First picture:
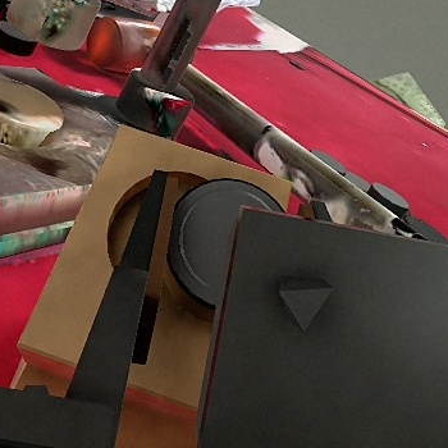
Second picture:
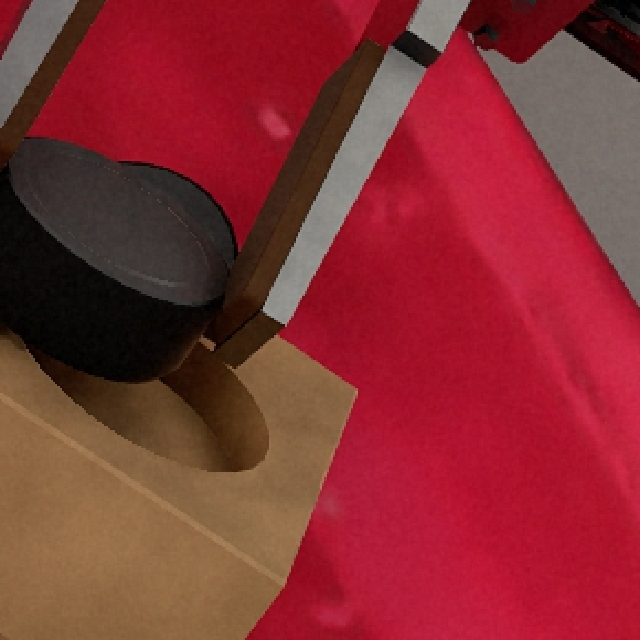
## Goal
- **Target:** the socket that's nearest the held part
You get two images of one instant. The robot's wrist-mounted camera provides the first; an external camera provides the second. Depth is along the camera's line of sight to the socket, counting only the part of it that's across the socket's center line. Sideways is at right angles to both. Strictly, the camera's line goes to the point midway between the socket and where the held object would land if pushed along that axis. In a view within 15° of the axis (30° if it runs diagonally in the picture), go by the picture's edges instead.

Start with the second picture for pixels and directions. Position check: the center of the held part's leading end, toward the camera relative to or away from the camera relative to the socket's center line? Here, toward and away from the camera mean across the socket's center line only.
Away
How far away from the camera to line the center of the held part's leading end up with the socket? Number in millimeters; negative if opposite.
-2.4
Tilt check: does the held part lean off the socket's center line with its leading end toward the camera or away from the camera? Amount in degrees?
1 degree away
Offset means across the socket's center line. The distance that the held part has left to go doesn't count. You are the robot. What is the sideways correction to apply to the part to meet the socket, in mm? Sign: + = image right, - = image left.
+14.1 mm
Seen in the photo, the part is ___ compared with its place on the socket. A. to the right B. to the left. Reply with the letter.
B
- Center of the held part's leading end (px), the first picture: (222, 258)
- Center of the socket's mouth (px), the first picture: (176, 234)
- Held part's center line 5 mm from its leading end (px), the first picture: (225, 251)
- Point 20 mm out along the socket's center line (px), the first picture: (185, 207)
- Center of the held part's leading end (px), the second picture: (64, 299)
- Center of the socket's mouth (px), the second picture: (144, 372)
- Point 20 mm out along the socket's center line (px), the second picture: (227, 256)
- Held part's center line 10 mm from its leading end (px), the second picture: (104, 241)
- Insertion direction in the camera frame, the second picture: [-0.58, 0.76, 0.28]
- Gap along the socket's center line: 1.2 mm
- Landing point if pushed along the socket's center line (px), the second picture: (59, 306)
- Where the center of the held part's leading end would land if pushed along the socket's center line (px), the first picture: (221, 259)
